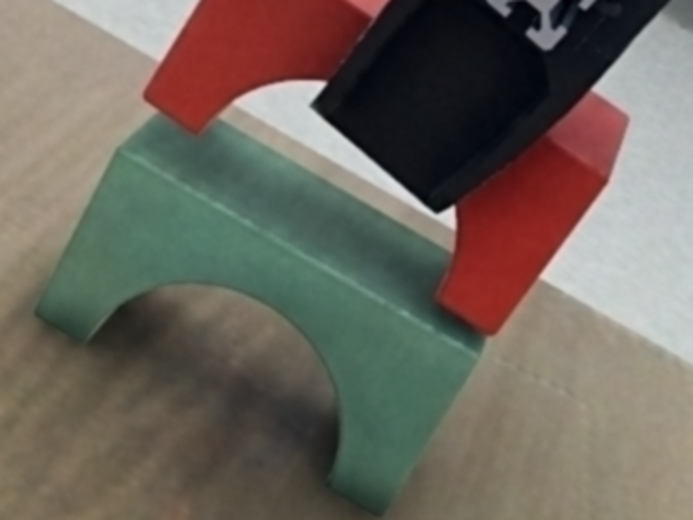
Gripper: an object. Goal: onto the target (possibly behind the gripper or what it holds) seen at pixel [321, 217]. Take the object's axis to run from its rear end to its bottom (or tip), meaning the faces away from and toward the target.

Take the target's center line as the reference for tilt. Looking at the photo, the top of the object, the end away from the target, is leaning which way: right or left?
right
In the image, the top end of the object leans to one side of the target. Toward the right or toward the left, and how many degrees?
Toward the right, 5°
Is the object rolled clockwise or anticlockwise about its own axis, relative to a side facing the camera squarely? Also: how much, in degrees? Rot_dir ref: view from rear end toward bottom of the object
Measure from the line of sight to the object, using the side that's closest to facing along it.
Clockwise, 1°
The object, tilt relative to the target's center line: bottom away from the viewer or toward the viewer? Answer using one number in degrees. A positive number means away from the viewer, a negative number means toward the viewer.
2
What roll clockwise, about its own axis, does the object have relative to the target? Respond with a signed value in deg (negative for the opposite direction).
0
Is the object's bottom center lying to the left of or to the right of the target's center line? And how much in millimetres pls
0.0 mm
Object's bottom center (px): (338, 186)
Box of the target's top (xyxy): [114, 90, 511, 358]
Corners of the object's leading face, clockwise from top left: (137, 98), (199, 45), (522, 266), (491, 341)
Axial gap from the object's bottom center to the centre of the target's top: 5.7 mm
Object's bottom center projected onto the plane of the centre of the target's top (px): (320, 217)
